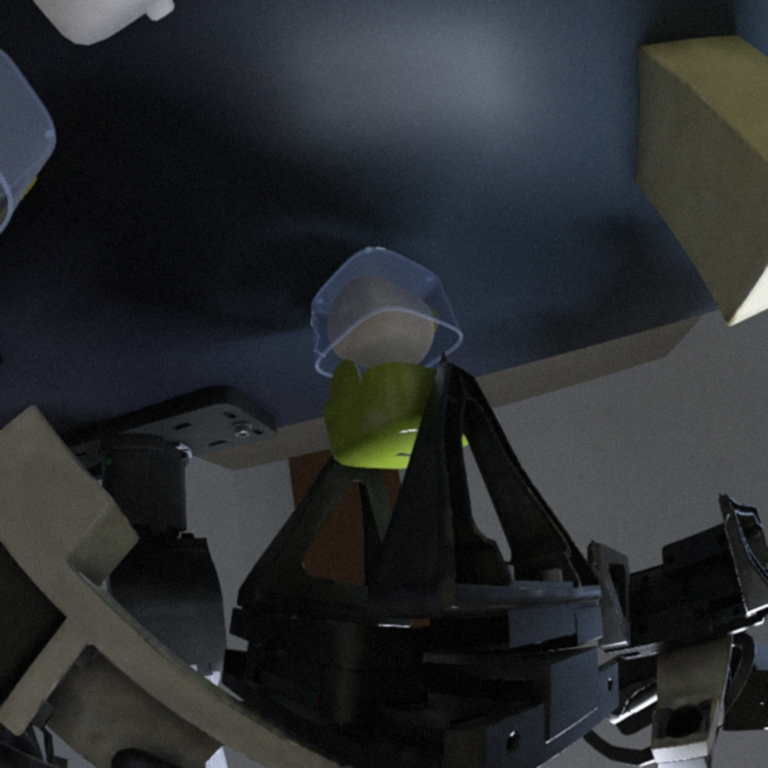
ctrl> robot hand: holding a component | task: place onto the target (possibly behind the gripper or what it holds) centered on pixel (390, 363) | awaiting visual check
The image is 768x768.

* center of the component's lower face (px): (392, 374)
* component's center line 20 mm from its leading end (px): (402, 425)
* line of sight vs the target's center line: 62.3°
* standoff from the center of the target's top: 2.8 mm
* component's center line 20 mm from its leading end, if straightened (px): (403, 425)
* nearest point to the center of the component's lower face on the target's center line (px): (391, 370)
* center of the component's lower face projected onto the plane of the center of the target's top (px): (390, 368)

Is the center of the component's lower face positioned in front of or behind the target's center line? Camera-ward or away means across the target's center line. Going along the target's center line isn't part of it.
behind

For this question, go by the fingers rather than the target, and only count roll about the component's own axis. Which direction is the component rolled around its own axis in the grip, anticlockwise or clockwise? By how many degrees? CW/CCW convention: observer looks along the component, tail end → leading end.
0.7° anticlockwise

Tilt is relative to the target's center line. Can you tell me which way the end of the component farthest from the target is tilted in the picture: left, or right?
Left

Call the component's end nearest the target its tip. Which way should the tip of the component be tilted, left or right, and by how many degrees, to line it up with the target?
Left, 1.6 degrees

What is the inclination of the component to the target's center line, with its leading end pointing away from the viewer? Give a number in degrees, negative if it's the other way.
1.6

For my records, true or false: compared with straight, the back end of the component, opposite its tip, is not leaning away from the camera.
True
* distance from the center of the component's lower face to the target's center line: 3.8 mm
